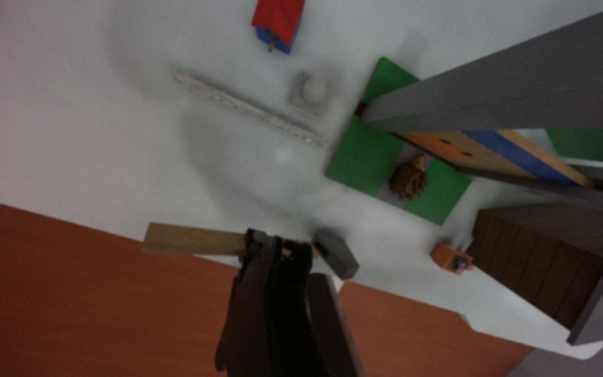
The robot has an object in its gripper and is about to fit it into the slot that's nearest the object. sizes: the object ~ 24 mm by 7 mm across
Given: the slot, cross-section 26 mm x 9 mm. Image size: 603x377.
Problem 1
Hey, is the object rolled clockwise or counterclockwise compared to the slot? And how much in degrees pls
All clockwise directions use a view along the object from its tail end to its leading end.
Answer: 1° counterclockwise
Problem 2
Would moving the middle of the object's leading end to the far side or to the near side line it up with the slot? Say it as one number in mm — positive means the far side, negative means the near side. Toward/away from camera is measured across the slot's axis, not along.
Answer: 7.4
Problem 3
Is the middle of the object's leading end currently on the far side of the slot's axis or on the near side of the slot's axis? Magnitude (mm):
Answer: 7.4 mm to the near side
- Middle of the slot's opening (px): [321, 248]
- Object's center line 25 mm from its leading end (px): [295, 248]
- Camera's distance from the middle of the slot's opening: 23.8 cm
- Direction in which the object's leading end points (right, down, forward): [0.75, 0.27, 0.60]
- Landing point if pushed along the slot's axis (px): [325, 249]
